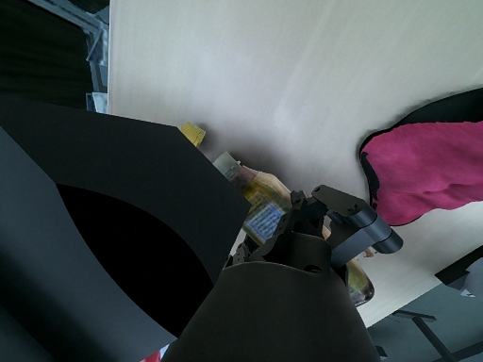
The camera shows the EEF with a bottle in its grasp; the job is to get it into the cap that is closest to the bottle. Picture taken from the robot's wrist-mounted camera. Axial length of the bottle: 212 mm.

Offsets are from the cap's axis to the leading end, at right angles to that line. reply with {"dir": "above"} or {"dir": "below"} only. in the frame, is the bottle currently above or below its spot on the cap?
{"dir": "below"}
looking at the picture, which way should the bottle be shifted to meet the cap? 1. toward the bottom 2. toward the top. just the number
2
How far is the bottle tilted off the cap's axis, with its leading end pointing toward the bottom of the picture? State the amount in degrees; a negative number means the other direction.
-14.0
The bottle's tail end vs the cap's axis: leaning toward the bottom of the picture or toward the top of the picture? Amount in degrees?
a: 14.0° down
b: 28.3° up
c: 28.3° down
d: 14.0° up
a
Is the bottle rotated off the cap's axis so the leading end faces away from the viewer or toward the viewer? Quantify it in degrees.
away, 15.8°
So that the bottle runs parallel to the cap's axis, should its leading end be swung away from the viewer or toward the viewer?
toward
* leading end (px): (218, 159)
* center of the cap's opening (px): (198, 144)
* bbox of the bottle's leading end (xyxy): [210, 151, 226, 167]
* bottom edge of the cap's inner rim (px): (192, 155)
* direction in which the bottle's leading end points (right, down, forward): [-0.70, -0.71, -0.01]
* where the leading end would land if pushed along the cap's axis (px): (197, 146)
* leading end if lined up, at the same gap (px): (220, 158)
